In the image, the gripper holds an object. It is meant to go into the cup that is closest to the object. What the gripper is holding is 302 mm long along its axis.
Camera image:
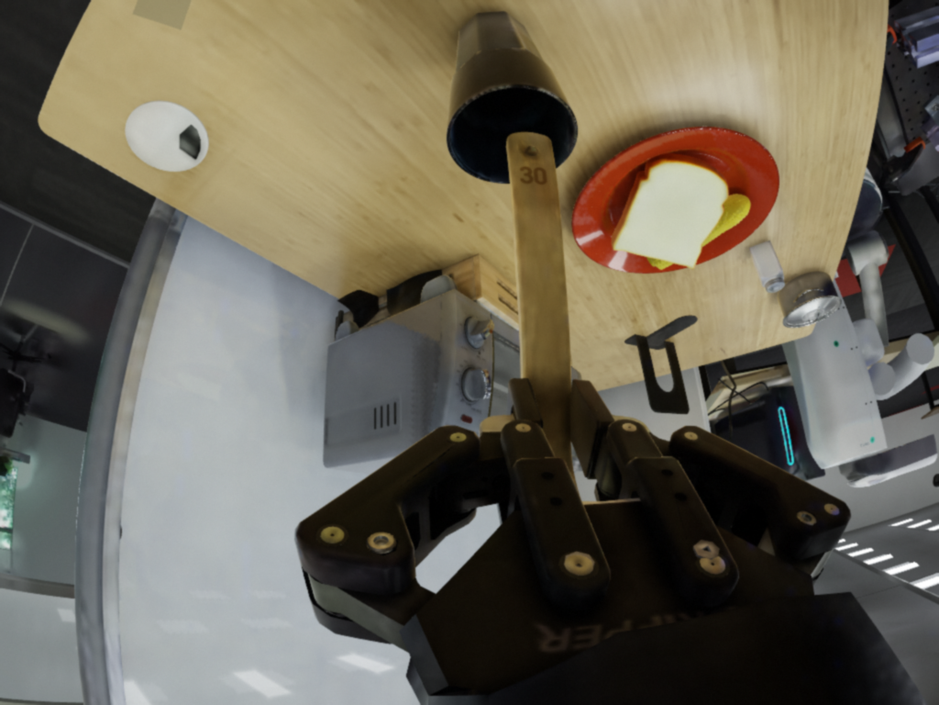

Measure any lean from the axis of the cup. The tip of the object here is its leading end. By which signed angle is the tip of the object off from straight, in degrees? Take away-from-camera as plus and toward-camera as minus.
-3°

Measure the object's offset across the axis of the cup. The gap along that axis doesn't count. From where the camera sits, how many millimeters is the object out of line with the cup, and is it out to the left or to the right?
8 mm, to the right

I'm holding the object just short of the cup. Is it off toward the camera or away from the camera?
It's off toward the camera.

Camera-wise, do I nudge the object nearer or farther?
farther

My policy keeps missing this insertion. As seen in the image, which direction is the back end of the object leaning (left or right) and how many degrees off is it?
Left, 4 degrees

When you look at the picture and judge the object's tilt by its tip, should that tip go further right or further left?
The tip should go further left.
